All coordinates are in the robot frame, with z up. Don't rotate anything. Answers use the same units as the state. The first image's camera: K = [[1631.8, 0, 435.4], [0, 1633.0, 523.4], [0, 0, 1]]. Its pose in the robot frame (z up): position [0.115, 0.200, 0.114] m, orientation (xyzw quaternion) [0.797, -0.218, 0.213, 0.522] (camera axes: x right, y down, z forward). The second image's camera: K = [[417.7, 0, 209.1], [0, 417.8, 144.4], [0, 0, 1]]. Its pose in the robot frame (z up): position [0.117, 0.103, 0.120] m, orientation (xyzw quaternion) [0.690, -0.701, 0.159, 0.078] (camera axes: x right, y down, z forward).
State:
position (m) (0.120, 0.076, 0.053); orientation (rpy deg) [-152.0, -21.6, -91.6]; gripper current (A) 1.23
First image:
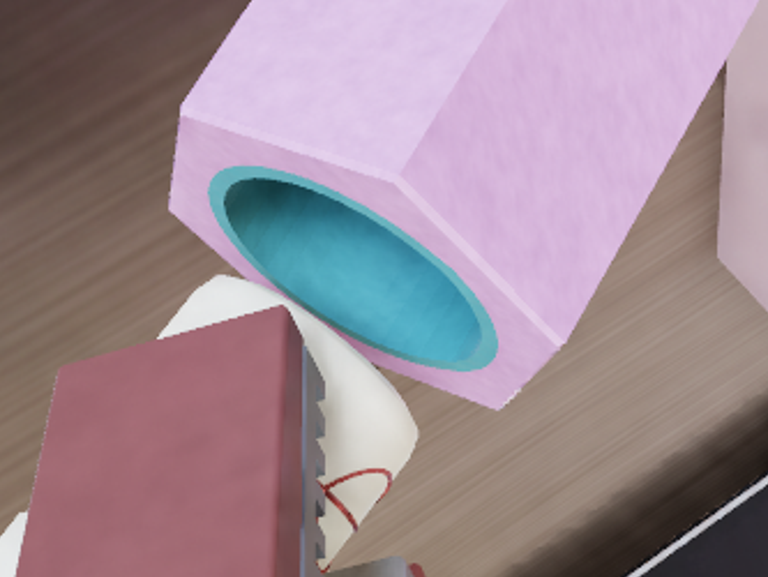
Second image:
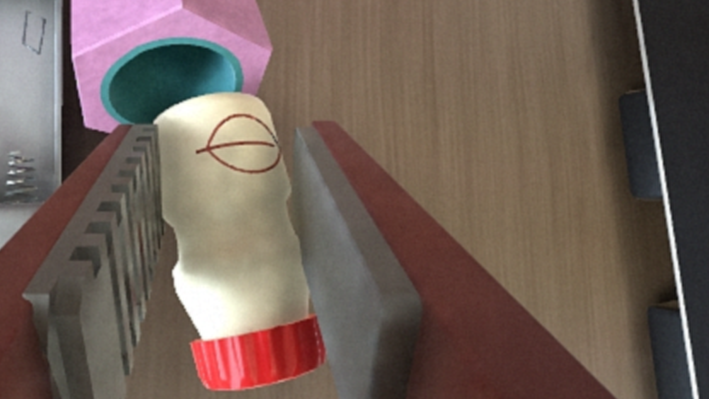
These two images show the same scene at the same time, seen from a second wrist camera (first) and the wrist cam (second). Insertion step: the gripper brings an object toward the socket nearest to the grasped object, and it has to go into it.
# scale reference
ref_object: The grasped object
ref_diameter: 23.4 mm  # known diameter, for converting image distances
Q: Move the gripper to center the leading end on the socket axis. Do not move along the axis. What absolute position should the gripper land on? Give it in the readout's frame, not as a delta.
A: (0.121, 0.082, 0.054)
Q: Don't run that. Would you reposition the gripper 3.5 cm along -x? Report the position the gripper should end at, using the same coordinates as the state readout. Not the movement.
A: (0.085, 0.076, 0.053)
